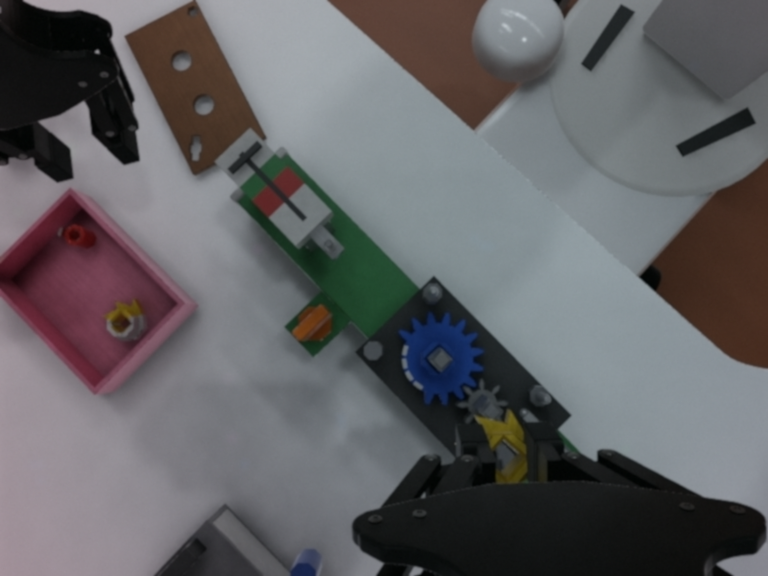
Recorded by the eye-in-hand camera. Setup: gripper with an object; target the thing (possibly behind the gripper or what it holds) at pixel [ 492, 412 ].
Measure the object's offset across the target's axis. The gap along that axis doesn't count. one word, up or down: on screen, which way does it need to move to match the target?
up
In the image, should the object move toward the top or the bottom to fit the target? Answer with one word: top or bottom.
top
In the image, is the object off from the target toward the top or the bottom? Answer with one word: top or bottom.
bottom
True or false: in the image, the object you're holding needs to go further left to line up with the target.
False
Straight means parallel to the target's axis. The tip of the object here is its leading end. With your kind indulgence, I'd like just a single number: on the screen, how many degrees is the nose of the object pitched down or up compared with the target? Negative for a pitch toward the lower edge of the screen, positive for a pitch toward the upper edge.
-4°
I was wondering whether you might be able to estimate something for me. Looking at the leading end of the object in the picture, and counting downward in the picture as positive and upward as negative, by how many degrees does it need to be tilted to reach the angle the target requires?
-4°
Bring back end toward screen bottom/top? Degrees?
Toward screen bottom, 4°
